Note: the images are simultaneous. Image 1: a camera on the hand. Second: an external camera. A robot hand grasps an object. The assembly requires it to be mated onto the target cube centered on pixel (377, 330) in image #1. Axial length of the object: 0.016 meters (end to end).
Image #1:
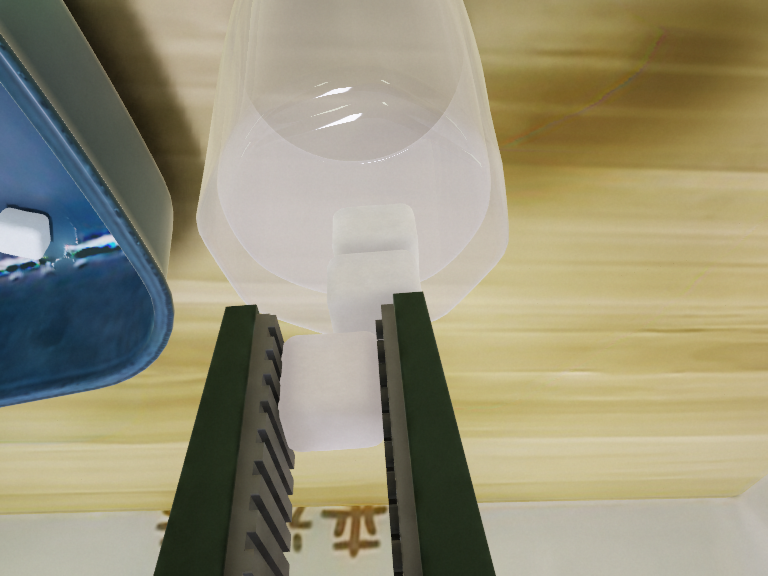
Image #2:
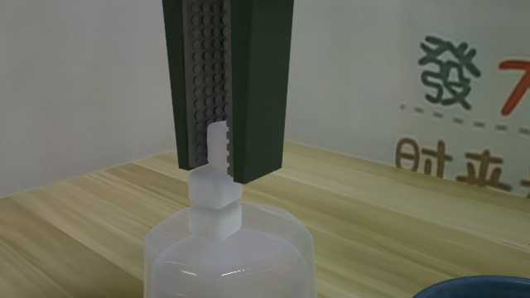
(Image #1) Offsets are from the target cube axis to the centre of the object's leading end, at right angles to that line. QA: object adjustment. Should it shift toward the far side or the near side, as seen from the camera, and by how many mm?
Near side, 2 mm
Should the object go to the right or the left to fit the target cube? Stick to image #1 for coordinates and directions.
It should go to the right.
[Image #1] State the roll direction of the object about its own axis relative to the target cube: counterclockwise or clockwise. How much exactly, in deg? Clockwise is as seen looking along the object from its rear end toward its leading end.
clockwise, 3 degrees
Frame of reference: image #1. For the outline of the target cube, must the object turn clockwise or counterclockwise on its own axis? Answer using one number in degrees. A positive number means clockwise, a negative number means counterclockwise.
-3
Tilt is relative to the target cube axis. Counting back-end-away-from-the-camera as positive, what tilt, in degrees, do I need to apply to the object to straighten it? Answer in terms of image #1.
-3 degrees
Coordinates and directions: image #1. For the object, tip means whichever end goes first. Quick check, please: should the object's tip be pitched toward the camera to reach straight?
No
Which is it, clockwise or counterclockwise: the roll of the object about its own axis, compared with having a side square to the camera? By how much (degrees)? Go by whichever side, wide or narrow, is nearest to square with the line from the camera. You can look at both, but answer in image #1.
counterclockwise, 4 degrees
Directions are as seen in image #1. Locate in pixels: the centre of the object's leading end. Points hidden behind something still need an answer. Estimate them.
[333, 348]
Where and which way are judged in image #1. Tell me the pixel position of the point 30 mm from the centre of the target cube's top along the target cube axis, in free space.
[388, 502]
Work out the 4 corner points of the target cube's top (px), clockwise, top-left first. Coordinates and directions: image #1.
[328, 304], [420, 297], [420, 353], [339, 359]
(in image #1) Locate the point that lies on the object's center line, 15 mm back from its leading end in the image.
[334, 429]
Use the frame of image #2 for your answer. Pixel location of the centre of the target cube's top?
[214, 169]
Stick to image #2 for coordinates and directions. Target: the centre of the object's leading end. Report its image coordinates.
[232, 166]
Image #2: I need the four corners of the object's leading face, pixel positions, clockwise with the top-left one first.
[205, 166], [227, 159], [258, 166], [237, 174]
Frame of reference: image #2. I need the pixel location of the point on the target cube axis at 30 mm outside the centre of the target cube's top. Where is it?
[211, 91]
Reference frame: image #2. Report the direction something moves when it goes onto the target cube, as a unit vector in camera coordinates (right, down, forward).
[0.01, 0.96, 0.29]
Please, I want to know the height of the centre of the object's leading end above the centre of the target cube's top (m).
0.002 m
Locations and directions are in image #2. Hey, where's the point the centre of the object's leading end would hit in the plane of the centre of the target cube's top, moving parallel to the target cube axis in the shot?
[232, 172]
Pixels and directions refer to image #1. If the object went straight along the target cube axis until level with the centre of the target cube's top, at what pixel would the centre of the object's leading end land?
[333, 337]
